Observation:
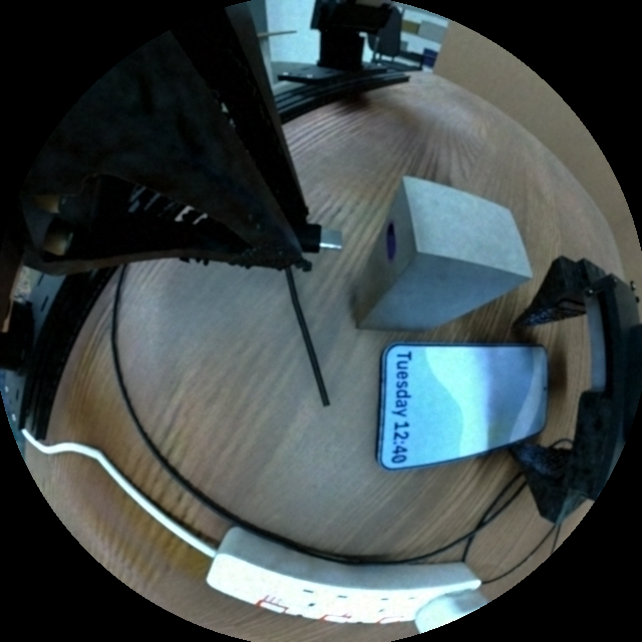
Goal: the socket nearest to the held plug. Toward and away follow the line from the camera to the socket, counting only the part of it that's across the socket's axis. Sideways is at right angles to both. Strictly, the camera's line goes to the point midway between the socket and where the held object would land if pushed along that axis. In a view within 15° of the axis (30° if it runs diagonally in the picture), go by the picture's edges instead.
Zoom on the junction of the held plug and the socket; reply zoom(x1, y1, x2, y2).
zoom(300, 160, 450, 310)
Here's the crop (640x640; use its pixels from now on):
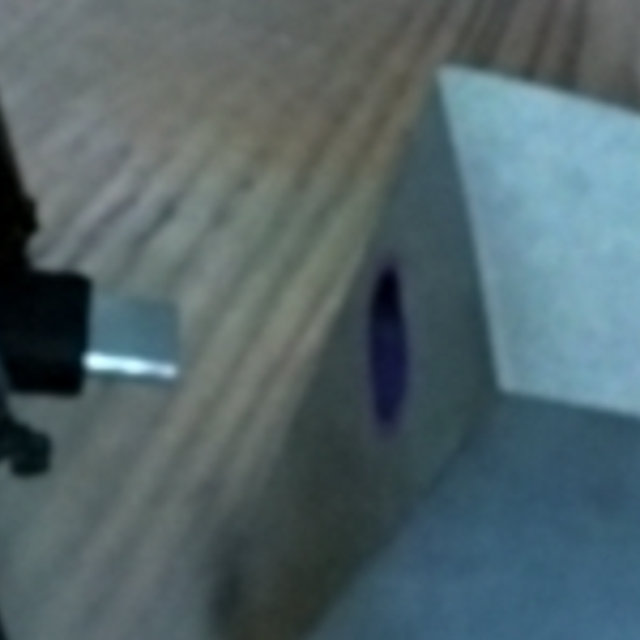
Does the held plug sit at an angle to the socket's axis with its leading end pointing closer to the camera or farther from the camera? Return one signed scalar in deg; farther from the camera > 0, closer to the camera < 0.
3
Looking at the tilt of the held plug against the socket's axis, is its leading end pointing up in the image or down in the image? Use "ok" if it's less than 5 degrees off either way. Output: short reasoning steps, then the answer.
Leading end at [178, 344]
10 mm back along its center line: [59, 332]
If it were straight, that would be at [59, 336]
The difference has a component of 4.2 px up in the image
At about 11.74 px/mm, that's 4.2 / 11.74 = 0.4 mm
Its back end leans asin(0.4 / 10) = 2° that way, so its leading end points down in the image
So: ok
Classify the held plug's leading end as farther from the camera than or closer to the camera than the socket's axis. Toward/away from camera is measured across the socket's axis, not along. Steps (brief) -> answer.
Leading end at [178, 344], socket at [386, 344]
Gap along the axis ≈ 15.3 mm
Pushed straight in, it lands at [353, 362]
Its miss has a component of 30.7 px farther from the camera
Scale that way ≈ 3.28 px/mm
Offset = 30.7 / 3.28 = 9.4 mm
So: Farther
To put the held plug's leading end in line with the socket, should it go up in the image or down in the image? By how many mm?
1.9 mm up
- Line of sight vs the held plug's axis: 82 degrees
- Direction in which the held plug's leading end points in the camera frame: [0.99, 0.07, 0.08]
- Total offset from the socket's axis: 9.6 mm
